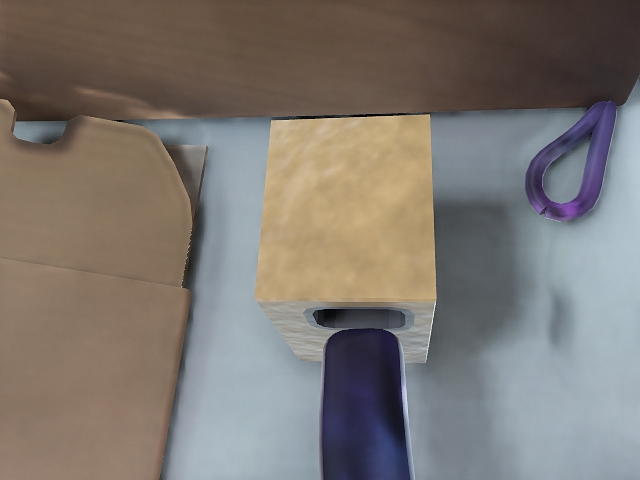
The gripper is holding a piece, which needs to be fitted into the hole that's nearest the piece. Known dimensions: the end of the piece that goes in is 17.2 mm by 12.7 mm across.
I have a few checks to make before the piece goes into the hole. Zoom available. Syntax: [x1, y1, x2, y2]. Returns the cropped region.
[200, 210, 470, 480]
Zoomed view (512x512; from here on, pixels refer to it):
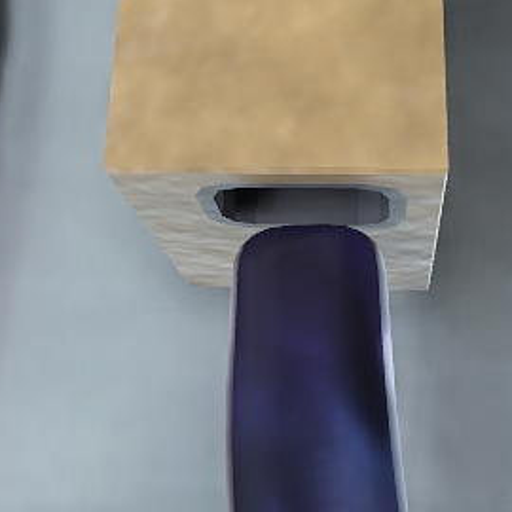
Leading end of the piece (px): (307, 235)
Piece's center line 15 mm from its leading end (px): (312, 369)
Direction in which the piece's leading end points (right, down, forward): [0.00, -0.86, 0.52]
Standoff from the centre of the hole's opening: 2.3 mm
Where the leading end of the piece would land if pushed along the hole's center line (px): (307, 215)
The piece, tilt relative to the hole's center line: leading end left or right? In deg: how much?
3° left
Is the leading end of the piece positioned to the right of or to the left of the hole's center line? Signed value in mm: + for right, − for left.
0.6
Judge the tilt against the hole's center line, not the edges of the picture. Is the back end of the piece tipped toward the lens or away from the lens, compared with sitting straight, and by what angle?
Toward the lens, 7°
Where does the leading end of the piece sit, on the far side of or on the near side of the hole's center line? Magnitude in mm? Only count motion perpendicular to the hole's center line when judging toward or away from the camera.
3.3 mm to the far side
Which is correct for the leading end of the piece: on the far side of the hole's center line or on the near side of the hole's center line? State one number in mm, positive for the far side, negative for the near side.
3.3
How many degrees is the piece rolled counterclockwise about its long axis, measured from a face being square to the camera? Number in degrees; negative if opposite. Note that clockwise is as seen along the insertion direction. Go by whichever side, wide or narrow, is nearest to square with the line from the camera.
2
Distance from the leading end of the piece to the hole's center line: 3.4 mm
